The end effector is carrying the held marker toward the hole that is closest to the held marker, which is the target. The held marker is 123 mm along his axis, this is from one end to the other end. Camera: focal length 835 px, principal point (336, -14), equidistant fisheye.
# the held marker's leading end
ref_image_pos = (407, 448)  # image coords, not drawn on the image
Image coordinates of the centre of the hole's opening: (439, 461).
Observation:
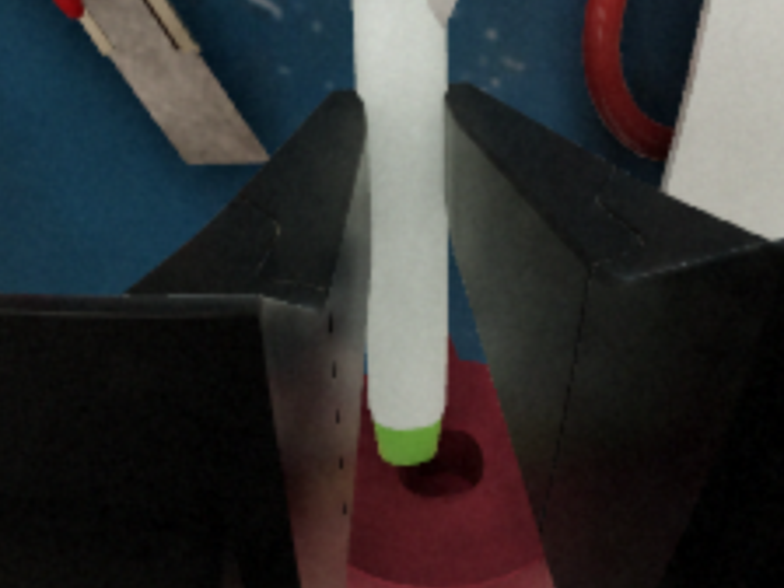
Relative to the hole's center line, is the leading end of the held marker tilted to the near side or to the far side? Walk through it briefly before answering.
If it were straight, the held marker would be seen about 38° from end-on
It's seen about 45° from end-on
Its tail end leans 45 - 38 = 7° to the far side, so its leading end points to the near side
=> Near side
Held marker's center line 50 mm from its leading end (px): (403, 176)
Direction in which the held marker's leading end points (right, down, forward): [0.05, 0.97, 0.22]
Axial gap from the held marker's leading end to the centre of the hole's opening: 4.2 mm
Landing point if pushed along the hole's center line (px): (407, 463)
